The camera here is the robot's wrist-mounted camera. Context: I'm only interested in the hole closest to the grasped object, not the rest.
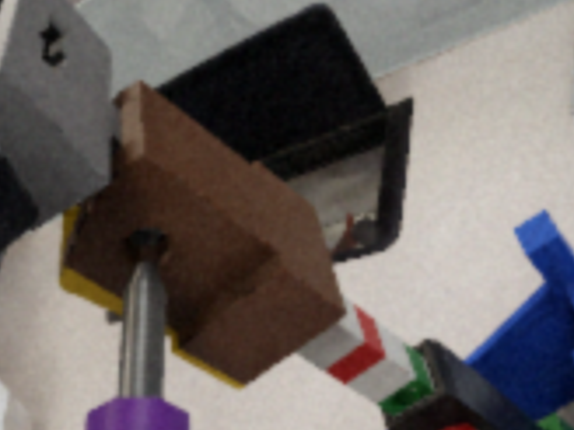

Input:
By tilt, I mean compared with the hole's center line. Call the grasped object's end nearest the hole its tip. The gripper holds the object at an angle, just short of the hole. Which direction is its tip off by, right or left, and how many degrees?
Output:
Right, 5 degrees
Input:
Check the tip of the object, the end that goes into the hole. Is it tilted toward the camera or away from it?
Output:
Toward the camera
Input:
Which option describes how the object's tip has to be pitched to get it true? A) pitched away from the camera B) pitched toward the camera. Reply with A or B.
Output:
A
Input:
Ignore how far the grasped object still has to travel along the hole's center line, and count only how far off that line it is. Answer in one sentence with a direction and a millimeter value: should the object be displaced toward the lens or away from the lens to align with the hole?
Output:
It should be displaced 3 mm toward the lens.
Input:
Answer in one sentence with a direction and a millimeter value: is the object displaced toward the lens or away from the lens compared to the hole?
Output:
It is displaced 3 mm away from the lens.
